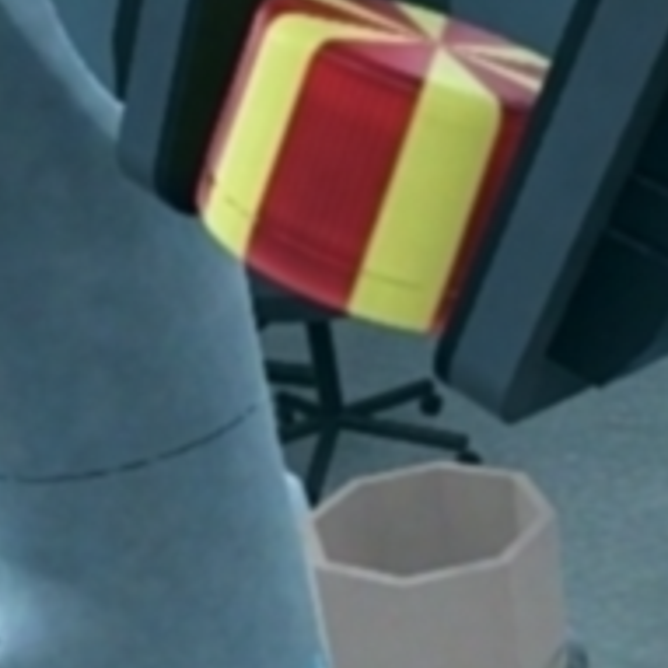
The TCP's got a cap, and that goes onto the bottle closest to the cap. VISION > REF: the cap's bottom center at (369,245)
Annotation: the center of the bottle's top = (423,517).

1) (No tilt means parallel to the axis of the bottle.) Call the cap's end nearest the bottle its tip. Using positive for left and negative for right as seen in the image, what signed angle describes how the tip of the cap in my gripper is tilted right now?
26°
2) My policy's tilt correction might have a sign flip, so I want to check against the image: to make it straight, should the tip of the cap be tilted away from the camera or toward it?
The tip should be tilted toward the camera.
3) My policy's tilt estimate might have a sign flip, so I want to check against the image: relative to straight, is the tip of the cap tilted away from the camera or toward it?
The tip is tilted away from the camera.
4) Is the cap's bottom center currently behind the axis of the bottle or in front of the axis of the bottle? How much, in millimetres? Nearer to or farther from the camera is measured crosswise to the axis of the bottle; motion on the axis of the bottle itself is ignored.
in front, 1.7 mm
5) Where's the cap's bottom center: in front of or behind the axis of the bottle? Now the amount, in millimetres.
in front, 1.7 mm
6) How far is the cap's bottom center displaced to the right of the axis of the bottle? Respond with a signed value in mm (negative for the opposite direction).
-1.5
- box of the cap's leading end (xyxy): [196, 169, 536, 337]
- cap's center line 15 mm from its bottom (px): (426,80)
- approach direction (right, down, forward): [0.17, 0.89, 0.42]
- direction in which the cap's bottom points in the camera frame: [-0.27, 0.80, 0.54]
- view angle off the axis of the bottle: 62°
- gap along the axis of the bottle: 28.8 mm
